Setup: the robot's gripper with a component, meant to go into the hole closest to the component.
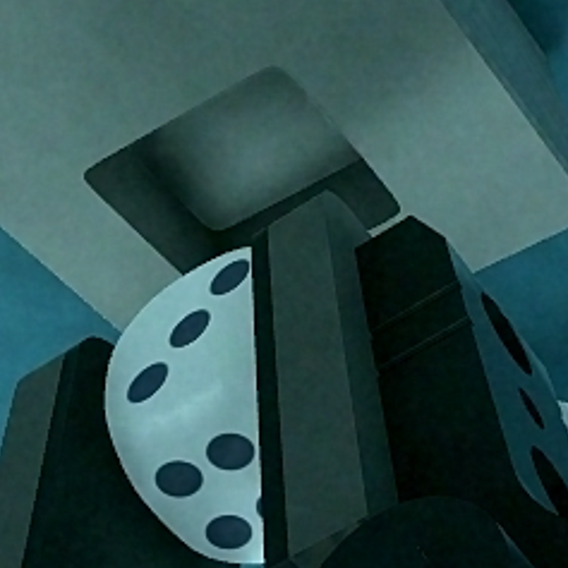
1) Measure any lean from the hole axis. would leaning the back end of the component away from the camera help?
yes

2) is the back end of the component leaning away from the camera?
no
